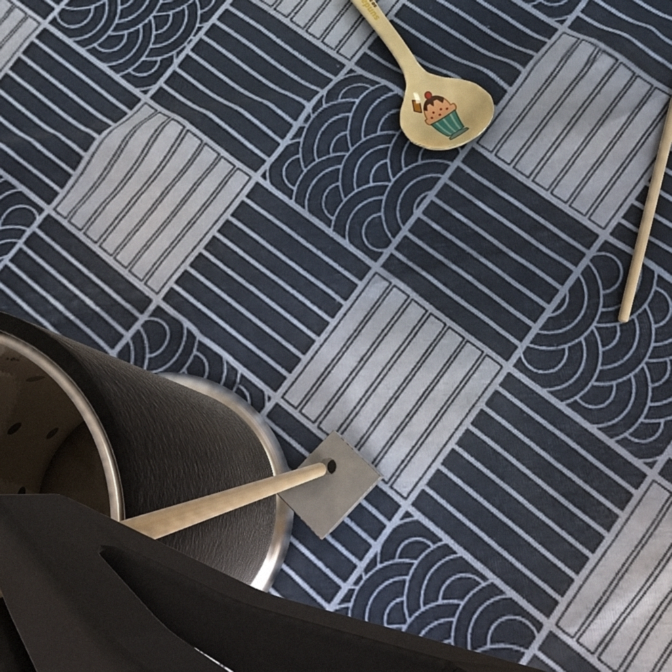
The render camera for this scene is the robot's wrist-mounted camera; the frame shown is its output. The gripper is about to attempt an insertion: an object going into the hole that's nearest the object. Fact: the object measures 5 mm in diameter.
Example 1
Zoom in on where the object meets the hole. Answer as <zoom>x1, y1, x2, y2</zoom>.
<zoom>260, 420, 360, 520</zoom>
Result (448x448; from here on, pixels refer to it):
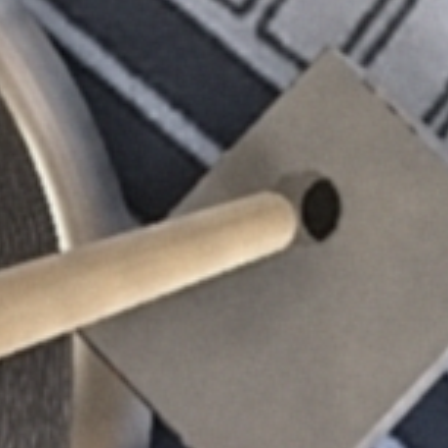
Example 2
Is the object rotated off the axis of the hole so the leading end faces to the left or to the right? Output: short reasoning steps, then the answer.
Leading end at (269,221)
50 mm back along its center line: (108,276)
If it were straight, that would be at (182,217)
The difference has a component of 74.4 px to the left
At about 14.81 px/mm, that's 74.4 / 14.81 = 5.0 mm
Its rear end leans asin(5.0 / 50) = 6° that way, so its leading end points to the right
=> Right
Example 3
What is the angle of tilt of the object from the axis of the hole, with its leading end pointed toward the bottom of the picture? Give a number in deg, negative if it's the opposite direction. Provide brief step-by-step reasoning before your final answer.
Leading end at (269,221)
50 mm back along its center line: (108,276)
If it were straight, that would be at (182,217)
The difference has a component of 59.1 px toward the bottom of the picture
At about 15.37 px/mm, that's 59.1 / 15.37 = 3.8 mm
Its rear end leans asin(3.8 / 50) = 4° that way, so its leading end points toward the top of the picture
=> -4
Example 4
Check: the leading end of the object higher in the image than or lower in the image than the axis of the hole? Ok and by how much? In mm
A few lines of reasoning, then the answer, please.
Leading end at (269,221), hole at (303,207)
Gap along the axis ≈ 3.4 mm
Pushed straight in, it lands at (274,222)
Its miss has a component of 14.4 px toward the bottom of the picture
Scale that way ≈ 12.21 px/mm
Offset = 14.4 / 12.21 = 1.2 mm
=> 1.2 mm lower
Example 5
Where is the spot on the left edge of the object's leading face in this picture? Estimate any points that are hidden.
(240,221)
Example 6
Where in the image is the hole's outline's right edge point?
(341,207)
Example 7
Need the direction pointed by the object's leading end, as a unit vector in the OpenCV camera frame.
[0.19, 0.12, 0.97]
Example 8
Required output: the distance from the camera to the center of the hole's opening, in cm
26.0 cm
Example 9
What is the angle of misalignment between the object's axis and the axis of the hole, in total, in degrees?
7
